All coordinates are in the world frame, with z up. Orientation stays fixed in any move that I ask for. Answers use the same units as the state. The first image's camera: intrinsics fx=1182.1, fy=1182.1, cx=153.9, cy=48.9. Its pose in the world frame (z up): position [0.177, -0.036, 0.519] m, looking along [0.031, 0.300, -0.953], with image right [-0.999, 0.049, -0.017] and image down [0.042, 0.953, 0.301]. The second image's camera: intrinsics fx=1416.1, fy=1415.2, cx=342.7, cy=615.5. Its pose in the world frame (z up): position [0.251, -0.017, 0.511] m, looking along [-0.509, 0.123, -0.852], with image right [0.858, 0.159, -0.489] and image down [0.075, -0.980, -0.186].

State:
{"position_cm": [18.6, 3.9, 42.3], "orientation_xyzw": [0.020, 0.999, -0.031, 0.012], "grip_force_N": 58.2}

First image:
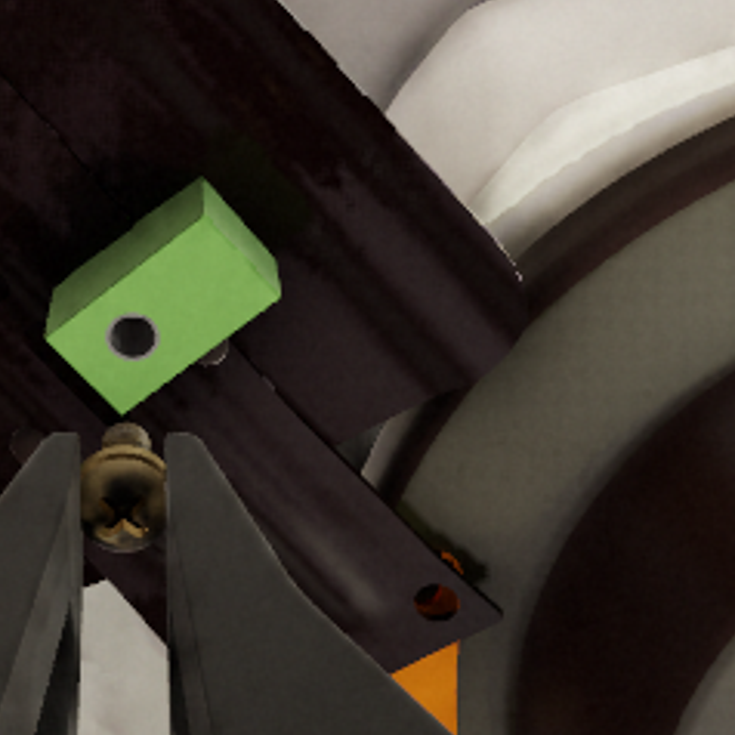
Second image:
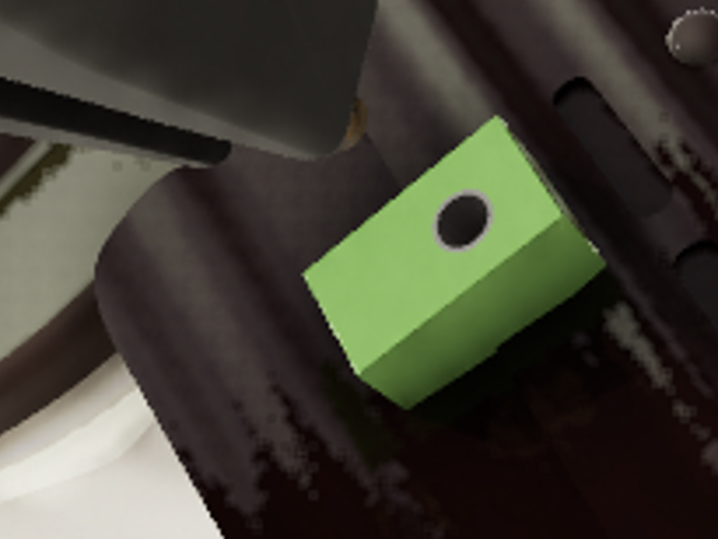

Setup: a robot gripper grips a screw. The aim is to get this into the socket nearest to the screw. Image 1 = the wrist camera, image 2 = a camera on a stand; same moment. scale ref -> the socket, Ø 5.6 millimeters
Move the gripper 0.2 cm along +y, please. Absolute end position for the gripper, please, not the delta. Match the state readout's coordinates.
[18.6, 4.1, 42.3]

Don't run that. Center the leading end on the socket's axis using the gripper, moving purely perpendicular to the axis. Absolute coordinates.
[18.6, 4.1, 42.3]
